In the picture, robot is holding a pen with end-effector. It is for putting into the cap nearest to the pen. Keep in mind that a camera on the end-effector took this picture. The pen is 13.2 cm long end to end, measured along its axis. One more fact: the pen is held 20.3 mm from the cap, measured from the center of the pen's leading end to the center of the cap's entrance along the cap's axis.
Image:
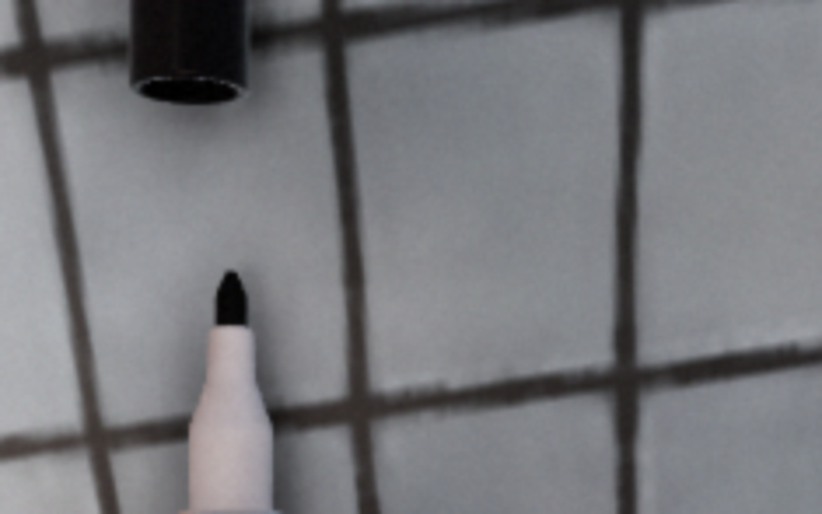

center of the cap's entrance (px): (189, 91)
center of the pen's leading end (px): (231, 272)
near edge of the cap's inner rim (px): (188, 79)
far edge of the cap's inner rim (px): (190, 103)
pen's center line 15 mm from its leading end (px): (231, 390)
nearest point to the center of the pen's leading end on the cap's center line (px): (189, 269)
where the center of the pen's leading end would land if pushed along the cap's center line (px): (233, 96)
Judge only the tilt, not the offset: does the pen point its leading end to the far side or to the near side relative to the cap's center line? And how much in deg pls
6.0° to the far side
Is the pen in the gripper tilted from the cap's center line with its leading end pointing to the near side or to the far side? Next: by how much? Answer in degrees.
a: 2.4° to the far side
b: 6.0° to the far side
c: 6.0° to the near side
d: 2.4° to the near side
b
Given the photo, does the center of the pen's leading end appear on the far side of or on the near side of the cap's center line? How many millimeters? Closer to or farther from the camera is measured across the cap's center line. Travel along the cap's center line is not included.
2 mm to the far side
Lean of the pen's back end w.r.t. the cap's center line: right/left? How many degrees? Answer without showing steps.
0.6° right
